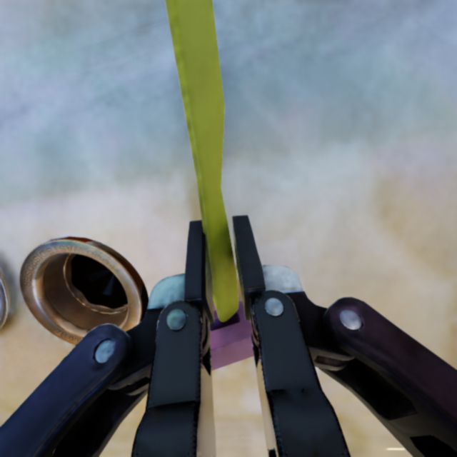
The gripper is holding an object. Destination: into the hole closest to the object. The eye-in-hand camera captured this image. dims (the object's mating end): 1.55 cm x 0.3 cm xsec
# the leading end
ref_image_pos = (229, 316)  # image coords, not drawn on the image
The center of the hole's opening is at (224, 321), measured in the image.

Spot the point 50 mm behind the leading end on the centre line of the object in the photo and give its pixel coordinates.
(219, 250)
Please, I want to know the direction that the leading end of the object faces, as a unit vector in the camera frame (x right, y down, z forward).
[0.09, 0.82, 0.56]
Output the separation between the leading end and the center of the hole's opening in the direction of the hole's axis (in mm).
5.7 mm
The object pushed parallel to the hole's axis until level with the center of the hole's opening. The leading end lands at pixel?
(230, 321)
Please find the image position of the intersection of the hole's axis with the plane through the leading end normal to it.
(223, 316)
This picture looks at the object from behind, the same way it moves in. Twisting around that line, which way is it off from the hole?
Counterclockwise.
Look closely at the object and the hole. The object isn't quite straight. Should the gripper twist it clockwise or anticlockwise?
clockwise
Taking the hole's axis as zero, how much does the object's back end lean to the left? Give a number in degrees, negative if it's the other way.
-1
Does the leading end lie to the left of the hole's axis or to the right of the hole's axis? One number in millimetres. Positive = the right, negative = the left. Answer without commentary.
+3.6
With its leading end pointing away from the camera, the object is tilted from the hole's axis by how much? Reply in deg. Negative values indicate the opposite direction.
-3
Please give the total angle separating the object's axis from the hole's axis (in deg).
4 degrees
